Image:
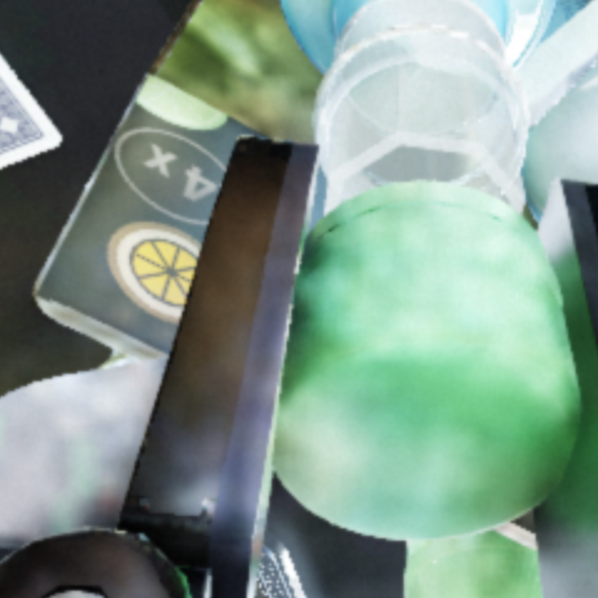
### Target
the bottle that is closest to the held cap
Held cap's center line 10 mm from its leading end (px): [423, 364]
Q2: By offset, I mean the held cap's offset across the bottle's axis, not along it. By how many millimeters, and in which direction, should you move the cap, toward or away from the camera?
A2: 4 mm toward the camera
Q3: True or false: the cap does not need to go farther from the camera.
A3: True
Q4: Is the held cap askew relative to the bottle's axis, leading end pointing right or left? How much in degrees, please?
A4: 0 deg
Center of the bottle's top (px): [422, 218]
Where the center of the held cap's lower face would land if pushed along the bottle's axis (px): [421, 252]
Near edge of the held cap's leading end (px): [420, 178]
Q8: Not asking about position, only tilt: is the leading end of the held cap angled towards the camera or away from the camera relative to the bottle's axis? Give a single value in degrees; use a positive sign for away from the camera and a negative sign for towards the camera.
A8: 0
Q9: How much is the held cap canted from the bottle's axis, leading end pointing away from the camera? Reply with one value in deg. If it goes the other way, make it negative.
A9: 0
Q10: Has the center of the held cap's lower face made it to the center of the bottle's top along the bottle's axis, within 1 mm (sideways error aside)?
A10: No
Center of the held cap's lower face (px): [421, 285]
